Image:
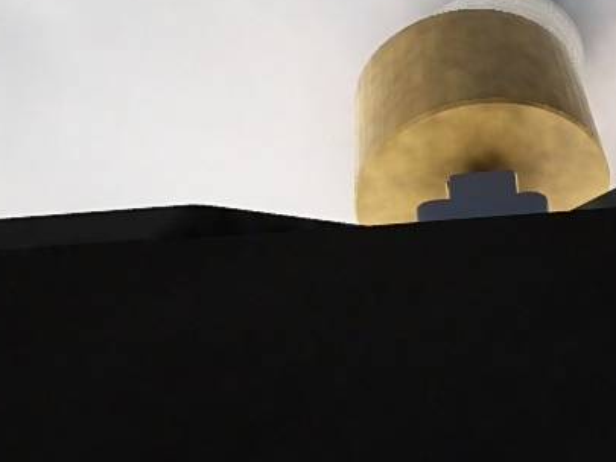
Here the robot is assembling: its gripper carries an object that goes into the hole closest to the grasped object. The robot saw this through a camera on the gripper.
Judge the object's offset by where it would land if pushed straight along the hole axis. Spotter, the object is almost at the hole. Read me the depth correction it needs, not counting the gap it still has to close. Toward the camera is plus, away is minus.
-3 mm
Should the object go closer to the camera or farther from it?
Farther
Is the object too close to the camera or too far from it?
Too close
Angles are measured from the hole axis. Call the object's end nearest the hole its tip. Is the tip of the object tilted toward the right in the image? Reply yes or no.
yes
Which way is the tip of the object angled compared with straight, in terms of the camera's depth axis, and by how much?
Toward the camera, 8.7°
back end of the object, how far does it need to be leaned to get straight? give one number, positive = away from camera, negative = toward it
-8.7°
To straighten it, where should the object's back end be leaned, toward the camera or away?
It should be leaned toward the camera.
